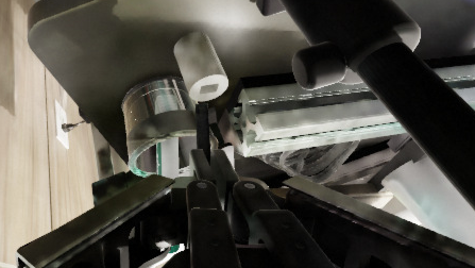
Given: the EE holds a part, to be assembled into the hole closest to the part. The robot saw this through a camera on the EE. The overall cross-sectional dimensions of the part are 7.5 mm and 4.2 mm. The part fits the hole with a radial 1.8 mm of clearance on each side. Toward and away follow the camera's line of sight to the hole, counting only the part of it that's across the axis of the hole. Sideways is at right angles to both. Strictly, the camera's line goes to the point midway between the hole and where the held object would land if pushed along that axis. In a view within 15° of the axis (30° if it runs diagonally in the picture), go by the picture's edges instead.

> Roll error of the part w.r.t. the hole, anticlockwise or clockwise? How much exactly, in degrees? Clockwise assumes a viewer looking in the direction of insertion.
Unclear from this view: probably between 2° anticlockwise and 37° anticlockwise. I'd look again from closer, or from another side.

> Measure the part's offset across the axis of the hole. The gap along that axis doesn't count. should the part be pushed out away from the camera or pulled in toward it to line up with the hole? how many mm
pulled in toward the camera, 2.2 mm

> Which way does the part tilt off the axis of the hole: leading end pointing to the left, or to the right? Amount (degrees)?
16° right

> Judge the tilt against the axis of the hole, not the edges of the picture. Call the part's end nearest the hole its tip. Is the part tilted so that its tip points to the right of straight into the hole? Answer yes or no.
yes

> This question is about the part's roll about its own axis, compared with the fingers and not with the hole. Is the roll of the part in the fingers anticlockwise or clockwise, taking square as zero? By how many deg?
Can't tell exactly from this view: probably between 7° anticlockwise and 42° anticlockwise. A closer look or another angle would help.

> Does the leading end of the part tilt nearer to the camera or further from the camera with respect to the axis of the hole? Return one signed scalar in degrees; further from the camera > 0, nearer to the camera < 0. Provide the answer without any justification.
-2

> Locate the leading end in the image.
[201, 104]

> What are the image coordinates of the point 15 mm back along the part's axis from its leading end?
[202, 127]

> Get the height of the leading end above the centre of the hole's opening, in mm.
7.2

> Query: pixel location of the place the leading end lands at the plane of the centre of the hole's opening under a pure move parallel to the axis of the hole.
[198, 95]
